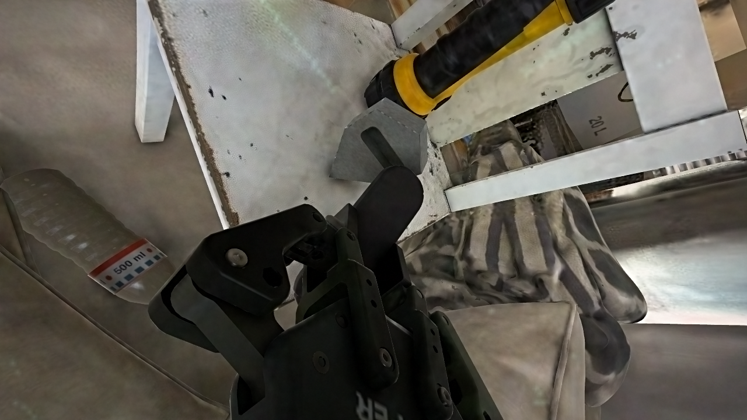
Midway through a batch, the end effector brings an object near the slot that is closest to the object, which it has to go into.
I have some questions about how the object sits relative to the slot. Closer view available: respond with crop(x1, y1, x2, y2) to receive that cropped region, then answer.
crop(320, 100, 510, 290)
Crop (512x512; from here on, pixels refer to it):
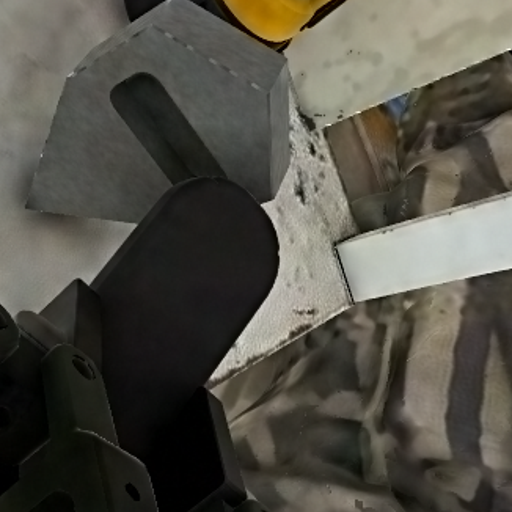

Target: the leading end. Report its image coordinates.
(249, 202)

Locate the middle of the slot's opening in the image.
(169, 140)

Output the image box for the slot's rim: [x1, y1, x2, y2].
[102, 65, 235, 204]

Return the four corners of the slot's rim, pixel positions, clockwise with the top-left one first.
(102, 92), (148, 65), (235, 186), (187, 204)

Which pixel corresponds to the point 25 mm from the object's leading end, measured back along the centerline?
(195, 273)

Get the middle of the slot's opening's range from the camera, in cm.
19.7 cm

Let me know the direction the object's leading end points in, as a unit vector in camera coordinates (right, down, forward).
[0.59, -0.76, 0.27]

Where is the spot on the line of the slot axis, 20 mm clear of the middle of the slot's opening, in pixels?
(140, 185)

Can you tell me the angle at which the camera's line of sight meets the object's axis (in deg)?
63

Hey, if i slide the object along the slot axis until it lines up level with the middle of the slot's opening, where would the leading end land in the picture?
(256, 187)

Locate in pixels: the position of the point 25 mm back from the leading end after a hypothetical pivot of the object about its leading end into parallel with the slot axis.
(217, 265)

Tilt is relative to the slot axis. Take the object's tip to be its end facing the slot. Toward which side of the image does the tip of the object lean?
Right

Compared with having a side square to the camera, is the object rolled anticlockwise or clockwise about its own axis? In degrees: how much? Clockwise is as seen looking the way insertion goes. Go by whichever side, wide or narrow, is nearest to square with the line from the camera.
26° clockwise

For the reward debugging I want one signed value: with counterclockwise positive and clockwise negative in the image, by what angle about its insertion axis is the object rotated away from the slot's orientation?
3°

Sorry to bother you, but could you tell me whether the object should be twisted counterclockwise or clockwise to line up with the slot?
Clockwise

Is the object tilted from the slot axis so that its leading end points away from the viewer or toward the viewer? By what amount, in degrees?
21° toward

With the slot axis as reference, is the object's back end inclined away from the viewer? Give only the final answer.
yes

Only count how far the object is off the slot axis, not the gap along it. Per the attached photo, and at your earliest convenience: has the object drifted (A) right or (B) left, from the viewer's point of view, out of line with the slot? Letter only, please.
A

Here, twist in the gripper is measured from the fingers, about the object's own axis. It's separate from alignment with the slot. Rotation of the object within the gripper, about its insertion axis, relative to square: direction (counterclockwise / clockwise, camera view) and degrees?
clockwise, 3°

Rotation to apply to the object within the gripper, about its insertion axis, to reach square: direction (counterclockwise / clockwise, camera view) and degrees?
counterclockwise, 3°
